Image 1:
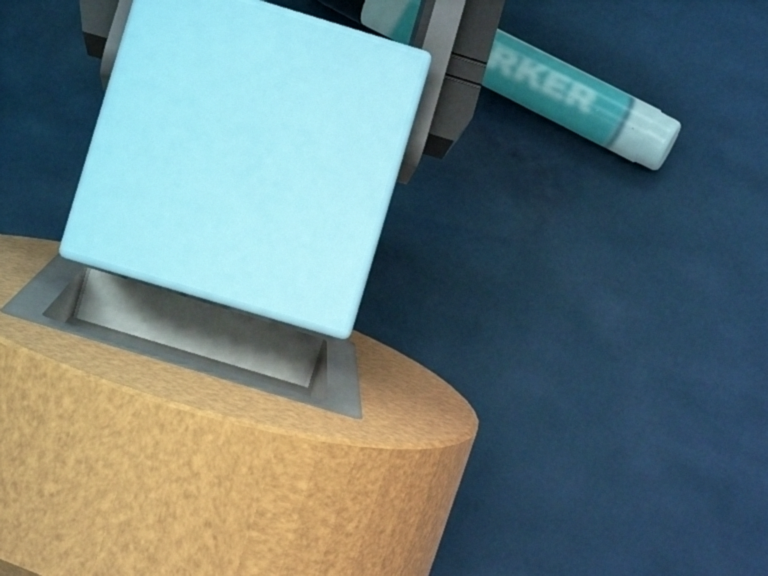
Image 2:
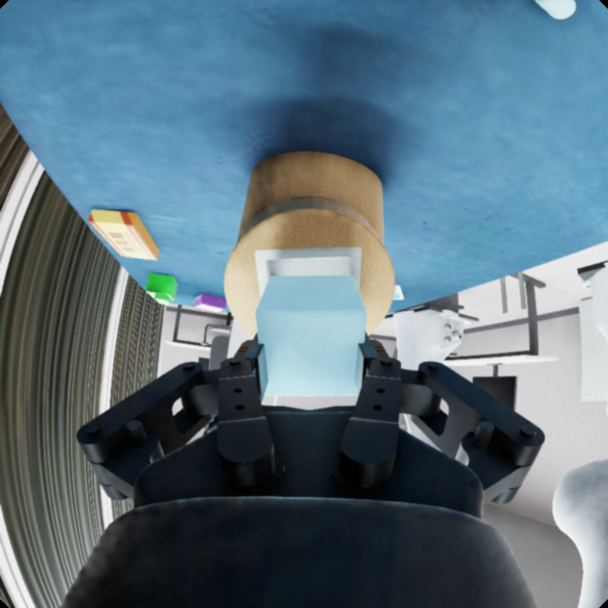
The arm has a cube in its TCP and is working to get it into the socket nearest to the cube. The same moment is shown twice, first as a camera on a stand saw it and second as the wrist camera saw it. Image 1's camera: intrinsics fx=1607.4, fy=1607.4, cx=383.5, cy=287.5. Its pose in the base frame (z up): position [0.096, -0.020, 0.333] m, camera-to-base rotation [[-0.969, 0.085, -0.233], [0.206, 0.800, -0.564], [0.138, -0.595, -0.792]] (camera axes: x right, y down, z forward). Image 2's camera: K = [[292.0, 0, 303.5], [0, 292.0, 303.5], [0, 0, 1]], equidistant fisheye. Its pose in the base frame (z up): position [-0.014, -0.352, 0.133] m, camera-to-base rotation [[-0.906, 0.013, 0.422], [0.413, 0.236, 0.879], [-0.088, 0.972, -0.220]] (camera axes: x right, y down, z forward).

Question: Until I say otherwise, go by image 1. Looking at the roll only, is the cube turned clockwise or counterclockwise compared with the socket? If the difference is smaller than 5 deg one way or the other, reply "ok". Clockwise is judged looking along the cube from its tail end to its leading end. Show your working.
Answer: Across its leading end, its midline runs from (75, 258) to (343, 336)
Matched to the socket, that would run from (74, 258) to (342, 336)
So it's rolled about 1° clockwise
Final answer: ok
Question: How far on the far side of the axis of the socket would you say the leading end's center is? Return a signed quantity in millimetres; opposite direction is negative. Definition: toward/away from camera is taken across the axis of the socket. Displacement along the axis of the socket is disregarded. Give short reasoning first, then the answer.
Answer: Image 1: leading end at (209, 297), socket at (196, 328)
Image 2: leading end at (311, 313), socket at (309, 294)
Let g be the gap along the axis, d the offset away from image 1's camera, and s the offset to the right in image 1
s ≈ 0.6 mm
In image 1 it looks 6.0 mm out along the axis: 0.98 g + 0.21 d = 6.0
In image 2 it looks 11.8 mm out along the axis: 0.53 g - 0.85 d - 0.02 s = 11.8
Solving: g = 8.0 mm, d = -8.9 mm
Final answer: -8.9
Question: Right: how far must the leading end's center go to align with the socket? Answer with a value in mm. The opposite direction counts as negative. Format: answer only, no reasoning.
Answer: -0.6
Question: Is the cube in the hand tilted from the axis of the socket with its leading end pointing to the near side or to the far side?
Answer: Near side
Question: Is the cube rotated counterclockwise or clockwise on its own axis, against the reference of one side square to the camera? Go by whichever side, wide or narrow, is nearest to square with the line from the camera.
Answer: Clockwise
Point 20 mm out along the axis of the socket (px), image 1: (227, 227)
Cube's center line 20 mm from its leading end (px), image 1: (241, 191)
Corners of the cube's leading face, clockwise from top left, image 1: (56, 255), (91, 260), (337, 332), (349, 341)
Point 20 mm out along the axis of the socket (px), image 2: (310, 312)
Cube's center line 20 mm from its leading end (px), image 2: (311, 328)
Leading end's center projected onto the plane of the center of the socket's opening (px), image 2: (311, 305)
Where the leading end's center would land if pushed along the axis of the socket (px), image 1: (196, 339)
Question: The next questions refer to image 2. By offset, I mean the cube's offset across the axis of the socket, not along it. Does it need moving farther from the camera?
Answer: No.
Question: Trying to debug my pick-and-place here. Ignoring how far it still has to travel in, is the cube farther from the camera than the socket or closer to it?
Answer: Farther
